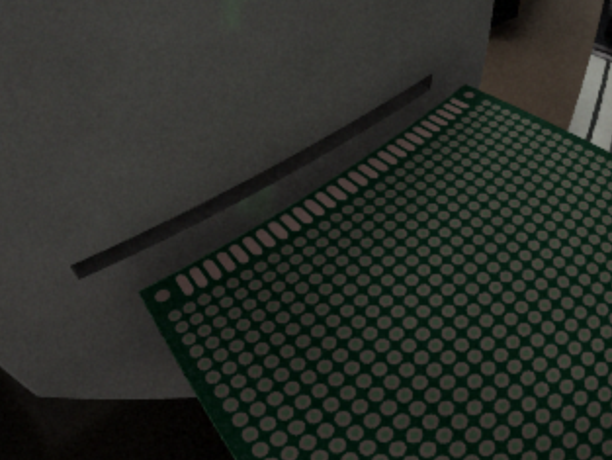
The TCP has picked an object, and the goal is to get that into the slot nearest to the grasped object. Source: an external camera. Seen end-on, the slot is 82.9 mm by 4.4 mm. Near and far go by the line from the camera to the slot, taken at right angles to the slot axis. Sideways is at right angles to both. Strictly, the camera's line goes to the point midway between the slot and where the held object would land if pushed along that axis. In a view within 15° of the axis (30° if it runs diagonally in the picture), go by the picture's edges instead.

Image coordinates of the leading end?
(335, 179)

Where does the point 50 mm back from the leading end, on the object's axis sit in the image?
(561, 352)

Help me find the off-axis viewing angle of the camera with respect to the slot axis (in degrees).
54°

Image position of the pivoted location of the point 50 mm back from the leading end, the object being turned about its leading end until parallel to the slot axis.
(539, 378)

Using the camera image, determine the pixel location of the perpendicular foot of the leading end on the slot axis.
(304, 191)

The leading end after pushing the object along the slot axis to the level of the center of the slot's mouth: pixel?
(313, 158)

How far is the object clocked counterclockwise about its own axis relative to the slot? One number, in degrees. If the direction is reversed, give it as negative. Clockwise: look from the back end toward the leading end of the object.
+1

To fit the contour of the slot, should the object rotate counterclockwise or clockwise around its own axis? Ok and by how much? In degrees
clockwise, 1°

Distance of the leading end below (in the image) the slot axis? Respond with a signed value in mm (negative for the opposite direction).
-5.3

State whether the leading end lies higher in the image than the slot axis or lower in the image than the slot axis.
higher

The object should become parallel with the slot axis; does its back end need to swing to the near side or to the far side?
far side

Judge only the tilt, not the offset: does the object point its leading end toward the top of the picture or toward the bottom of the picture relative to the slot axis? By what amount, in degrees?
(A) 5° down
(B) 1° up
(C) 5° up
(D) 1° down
A

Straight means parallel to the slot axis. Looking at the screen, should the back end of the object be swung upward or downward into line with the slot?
downward

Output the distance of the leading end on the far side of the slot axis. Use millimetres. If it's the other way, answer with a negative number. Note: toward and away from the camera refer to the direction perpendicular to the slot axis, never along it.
+4.8

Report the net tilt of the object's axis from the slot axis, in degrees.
8°
